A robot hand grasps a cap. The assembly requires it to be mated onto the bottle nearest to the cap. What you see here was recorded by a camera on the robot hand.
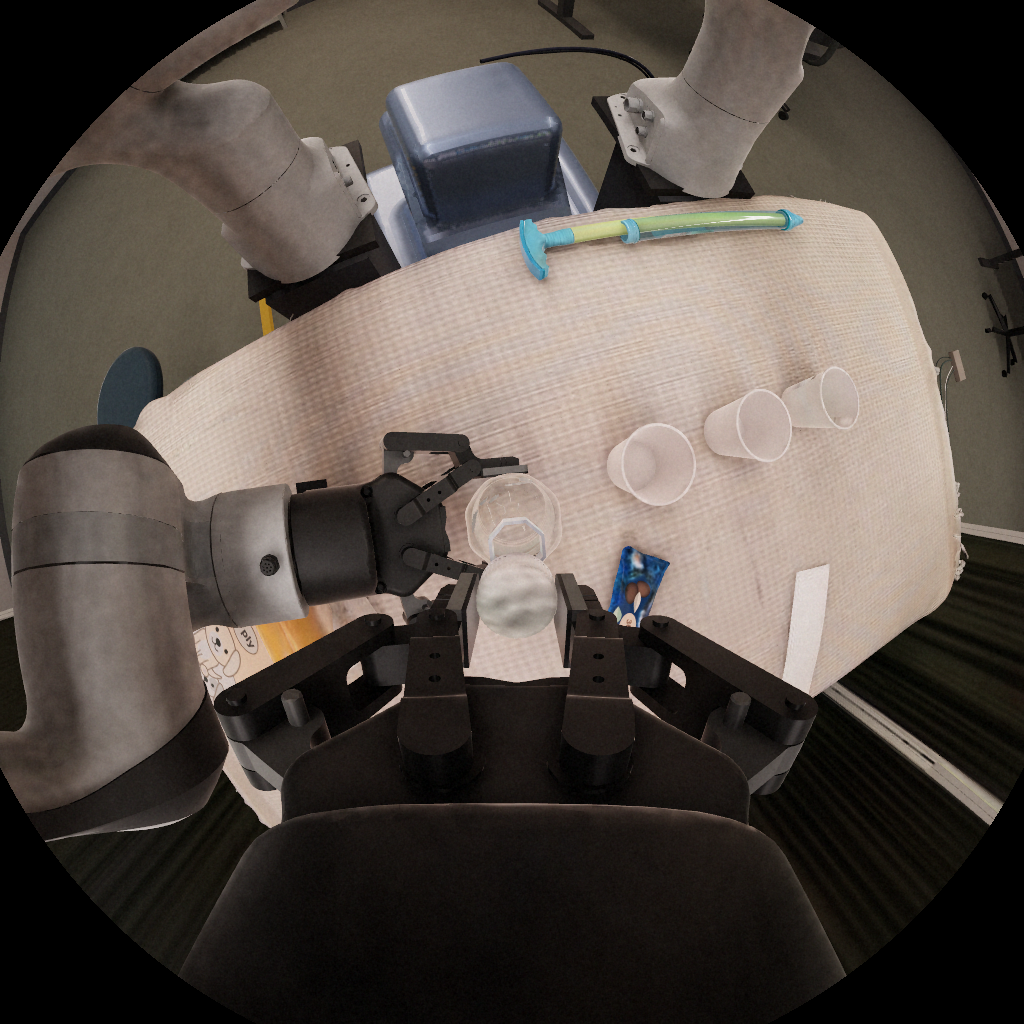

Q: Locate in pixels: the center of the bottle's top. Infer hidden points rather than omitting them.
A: (517, 548)

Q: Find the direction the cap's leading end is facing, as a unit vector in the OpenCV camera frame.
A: [0.02, -0.18, 0.98]

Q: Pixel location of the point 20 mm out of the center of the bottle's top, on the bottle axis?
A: (518, 558)

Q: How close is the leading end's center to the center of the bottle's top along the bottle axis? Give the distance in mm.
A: Can't tell exactly from nearly end-on: about 1 to 19 mm. A look from the side would settle it.

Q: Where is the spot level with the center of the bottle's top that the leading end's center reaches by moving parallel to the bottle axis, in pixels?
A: (516, 582)

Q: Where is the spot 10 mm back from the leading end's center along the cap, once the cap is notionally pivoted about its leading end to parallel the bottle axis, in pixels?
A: (517, 595)

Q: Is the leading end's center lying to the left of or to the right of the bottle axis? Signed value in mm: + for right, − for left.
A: -0.3

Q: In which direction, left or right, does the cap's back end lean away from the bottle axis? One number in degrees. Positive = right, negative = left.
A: -1

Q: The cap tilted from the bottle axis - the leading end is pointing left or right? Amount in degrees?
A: right, 1 degree

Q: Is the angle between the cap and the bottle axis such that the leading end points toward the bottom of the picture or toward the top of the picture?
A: up

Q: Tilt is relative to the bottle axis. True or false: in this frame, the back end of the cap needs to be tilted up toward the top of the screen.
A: True

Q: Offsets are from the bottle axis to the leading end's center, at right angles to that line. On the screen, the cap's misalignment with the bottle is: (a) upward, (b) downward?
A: (b) downward
